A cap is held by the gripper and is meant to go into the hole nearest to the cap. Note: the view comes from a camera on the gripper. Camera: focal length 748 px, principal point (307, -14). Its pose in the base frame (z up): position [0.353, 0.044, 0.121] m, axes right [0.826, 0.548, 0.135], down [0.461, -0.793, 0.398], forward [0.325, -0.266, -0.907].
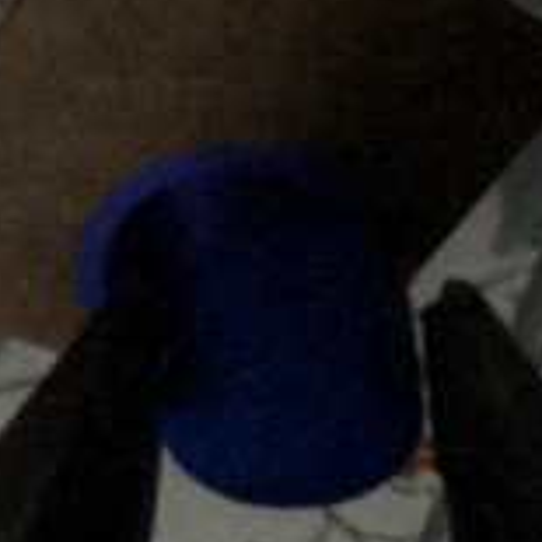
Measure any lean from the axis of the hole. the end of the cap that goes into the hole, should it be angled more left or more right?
left

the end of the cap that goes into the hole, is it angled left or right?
right

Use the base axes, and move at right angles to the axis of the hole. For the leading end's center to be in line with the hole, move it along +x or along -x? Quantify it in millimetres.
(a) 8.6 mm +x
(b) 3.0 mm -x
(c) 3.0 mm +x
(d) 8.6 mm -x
d

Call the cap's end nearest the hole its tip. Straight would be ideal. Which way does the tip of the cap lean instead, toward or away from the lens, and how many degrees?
Toward the lens, 4°

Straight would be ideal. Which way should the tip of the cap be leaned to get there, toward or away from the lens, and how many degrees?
Away from the lens, 4°

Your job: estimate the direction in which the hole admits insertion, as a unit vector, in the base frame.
[0.00, 0.00, -1.00]

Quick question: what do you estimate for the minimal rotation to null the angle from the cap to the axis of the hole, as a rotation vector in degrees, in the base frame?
[-8, 4, 0]

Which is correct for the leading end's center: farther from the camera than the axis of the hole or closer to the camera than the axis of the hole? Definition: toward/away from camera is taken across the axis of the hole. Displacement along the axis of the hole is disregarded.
Farther

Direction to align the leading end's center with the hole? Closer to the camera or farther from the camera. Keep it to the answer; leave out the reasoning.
Closer

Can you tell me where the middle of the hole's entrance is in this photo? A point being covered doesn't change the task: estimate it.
(226, 267)

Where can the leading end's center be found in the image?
(293, 307)

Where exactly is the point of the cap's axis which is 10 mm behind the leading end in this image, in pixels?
(293, 379)

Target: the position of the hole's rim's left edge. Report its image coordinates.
(104, 284)

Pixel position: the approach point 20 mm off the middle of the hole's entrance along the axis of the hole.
(233, 403)

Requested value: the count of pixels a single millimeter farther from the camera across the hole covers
5.8

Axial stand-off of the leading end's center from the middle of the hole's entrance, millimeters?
5.1 mm

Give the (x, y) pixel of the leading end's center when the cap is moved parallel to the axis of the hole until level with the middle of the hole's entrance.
(289, 277)
